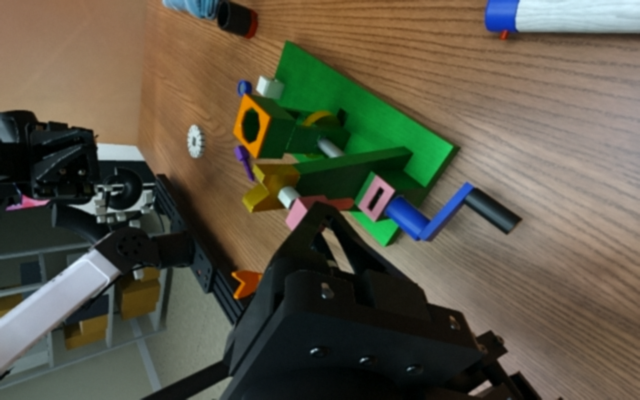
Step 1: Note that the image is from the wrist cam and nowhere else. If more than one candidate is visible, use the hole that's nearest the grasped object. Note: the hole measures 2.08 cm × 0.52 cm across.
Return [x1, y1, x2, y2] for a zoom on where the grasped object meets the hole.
[300, 120, 460, 280]
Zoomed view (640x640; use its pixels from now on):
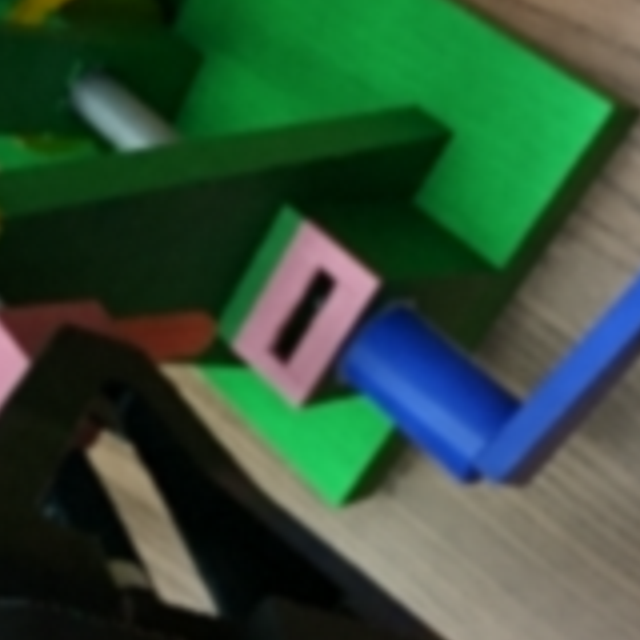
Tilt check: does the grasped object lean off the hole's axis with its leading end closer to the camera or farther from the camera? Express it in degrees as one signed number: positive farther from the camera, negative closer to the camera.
-1
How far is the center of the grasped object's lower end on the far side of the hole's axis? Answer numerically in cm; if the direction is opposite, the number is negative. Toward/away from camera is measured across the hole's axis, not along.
-0.28
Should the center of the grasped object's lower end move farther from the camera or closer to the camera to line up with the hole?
Farther
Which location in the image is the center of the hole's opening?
(300, 316)
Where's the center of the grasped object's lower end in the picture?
(191, 361)
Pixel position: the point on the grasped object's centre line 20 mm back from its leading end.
(108, 373)
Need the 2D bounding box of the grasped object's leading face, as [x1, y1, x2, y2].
[159, 312, 224, 408]
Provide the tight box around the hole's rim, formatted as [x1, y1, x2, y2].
[266, 264, 336, 366]
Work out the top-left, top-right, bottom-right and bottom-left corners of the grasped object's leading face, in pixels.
(210, 312), (224, 326), (172, 408), (159, 394)
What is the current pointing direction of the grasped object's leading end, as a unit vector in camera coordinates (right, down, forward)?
[0.73, -0.07, 0.68]
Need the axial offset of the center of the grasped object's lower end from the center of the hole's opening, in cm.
3.74
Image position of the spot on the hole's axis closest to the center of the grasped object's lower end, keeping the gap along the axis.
(174, 331)
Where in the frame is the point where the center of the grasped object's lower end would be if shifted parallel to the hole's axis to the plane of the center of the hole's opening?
(316, 342)
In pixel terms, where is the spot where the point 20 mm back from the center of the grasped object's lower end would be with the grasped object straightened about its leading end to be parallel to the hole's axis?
(110, 373)
